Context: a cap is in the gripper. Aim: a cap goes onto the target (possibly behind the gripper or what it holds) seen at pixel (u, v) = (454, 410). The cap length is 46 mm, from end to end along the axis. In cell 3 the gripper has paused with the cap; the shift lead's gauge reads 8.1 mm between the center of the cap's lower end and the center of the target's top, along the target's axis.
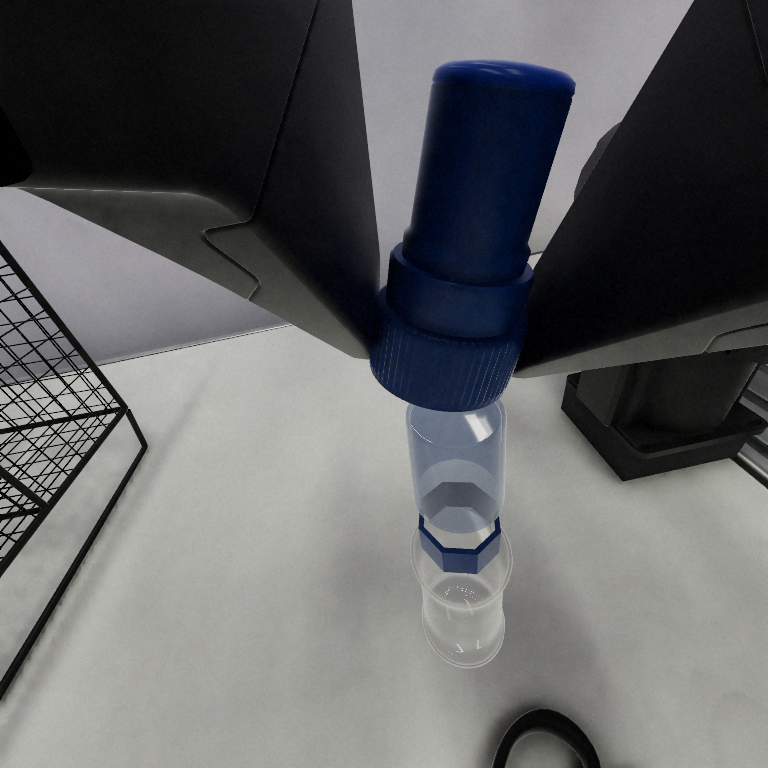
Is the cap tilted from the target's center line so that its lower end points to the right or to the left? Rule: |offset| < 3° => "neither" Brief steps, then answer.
Lower end at [437, 366]
30 mm back along its center line: [474, 204]
If it were straight, that would be at [426, 205]
The difference has a component of 48.5 px to the right
At about 6.78 px/mm, that's 48.5 / 6.78 = 7.2 mm
Its top leans asin(7.2 / 30) = 14° that way, so its lower end points to the left
Answer: left

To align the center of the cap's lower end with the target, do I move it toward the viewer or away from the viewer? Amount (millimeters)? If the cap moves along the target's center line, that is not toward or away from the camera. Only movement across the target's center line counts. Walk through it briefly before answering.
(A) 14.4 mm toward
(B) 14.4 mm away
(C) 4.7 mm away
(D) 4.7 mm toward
Lower end at [437, 366], target at [454, 410]
Gap along the axis ≈ 8.1 mm
Pushed straight on, it lands at [439, 396]
Its miss has a component of 14.8 px away from the viewer
Scale that way ≈ 3.14 px/mm
Offset = 14.8 / 3.14 = 4.7 mm
Answer: D

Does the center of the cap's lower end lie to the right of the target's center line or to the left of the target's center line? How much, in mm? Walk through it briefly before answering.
Lower end at [437, 366], target at [454, 410]
Gap along the axis ≈ 8.1 mm
Pushed straight on, it lands at [439, 396]
Its miss has a component of 13.7 px to the left
Scale that way ≈ 4.79 px/mm
Offset = 13.7 / 4.79 = 2.9 mm
Answer: left, 2.9 mm

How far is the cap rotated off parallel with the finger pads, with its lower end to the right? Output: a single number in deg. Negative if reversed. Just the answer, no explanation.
-1
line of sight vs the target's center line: 47°
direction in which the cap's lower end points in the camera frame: [-0.09, 0.78, 0.62]
